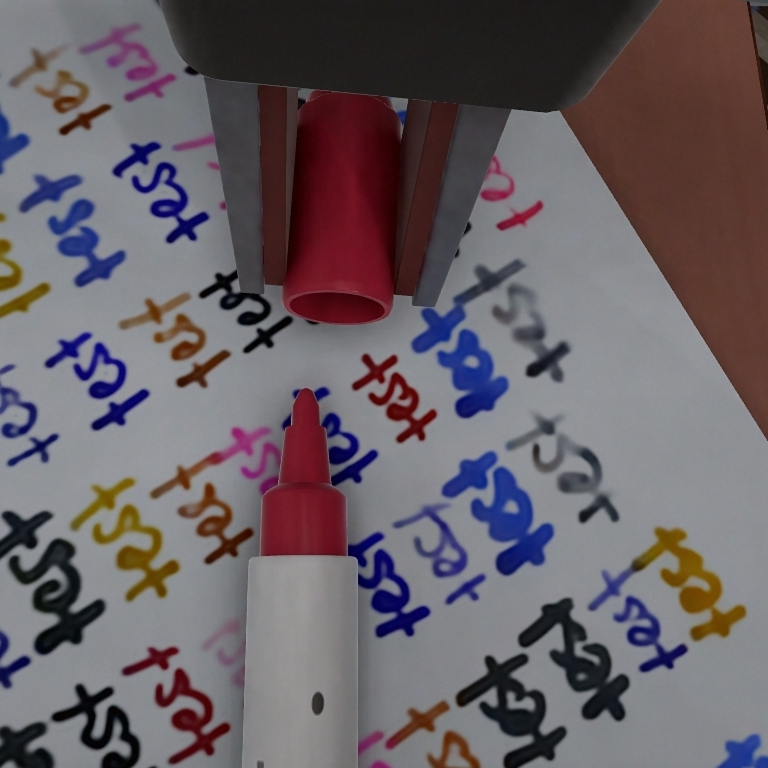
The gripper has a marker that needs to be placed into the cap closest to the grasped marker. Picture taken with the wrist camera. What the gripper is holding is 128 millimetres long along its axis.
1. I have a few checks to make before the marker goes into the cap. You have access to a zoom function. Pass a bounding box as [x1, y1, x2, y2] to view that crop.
[140, 250, 460, 570]
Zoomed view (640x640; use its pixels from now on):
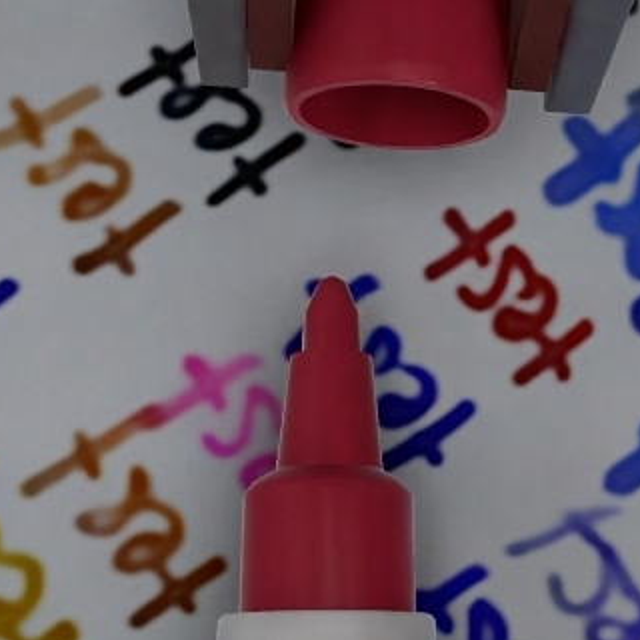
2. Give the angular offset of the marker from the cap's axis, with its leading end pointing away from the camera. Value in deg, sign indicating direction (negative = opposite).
1
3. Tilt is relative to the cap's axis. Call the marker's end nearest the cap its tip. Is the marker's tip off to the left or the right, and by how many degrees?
The left, 3°
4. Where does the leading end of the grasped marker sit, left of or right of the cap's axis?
left
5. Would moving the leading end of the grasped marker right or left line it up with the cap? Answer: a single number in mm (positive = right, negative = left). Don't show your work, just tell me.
3.9
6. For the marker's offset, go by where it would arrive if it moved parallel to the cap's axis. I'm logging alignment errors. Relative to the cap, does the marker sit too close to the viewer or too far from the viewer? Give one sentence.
It sits too far from the viewer.
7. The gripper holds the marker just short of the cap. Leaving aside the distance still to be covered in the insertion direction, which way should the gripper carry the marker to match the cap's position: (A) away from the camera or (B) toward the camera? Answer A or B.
B
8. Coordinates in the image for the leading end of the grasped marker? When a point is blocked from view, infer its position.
(332, 273)
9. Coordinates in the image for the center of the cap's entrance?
(394, 117)
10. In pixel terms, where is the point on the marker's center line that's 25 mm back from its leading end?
(327, 591)
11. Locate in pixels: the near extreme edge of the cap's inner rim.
(398, 85)
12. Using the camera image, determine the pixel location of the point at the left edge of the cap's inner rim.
(298, 110)
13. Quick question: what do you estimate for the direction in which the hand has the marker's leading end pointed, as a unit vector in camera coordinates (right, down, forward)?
[-0.01, -0.97, 0.24]
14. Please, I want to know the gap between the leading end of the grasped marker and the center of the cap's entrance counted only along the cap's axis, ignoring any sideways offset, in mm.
8.7 mm
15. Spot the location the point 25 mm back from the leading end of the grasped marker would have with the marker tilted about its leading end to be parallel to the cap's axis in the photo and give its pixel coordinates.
(310, 590)
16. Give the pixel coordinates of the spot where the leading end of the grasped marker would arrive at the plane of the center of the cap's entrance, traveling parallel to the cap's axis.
(339, 169)
